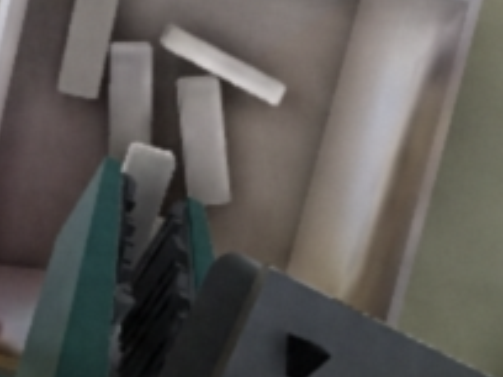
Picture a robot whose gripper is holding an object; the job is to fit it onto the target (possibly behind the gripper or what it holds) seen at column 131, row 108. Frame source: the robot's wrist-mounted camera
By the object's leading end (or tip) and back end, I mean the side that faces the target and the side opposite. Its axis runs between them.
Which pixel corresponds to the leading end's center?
(132, 207)
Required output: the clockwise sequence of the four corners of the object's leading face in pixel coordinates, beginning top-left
(131, 139), (174, 151), (133, 272), (91, 261)
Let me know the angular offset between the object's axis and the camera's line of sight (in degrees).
28
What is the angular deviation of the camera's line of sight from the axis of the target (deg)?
11
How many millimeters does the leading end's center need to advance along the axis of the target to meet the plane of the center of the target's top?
Can't tell exactly from nearly end-on: probably 8 to 27 mm. A look from the side would settle it.
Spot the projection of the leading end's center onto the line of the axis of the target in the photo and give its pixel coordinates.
(133, 119)
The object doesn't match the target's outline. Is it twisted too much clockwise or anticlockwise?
clockwise
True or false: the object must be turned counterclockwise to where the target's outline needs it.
True
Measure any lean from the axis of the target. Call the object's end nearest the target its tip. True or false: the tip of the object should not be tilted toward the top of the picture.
True
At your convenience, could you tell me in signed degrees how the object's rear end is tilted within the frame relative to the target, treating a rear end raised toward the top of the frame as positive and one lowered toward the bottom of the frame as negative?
-10°
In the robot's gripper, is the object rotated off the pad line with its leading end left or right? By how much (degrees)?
Hard to tell from this view: probably between 7° left and 25° right. I'd look again from closer, or from another side.
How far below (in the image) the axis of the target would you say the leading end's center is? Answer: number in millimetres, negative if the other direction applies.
20.9
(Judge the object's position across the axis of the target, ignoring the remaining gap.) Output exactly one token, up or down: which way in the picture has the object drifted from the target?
down
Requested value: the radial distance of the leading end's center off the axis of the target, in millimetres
20.9
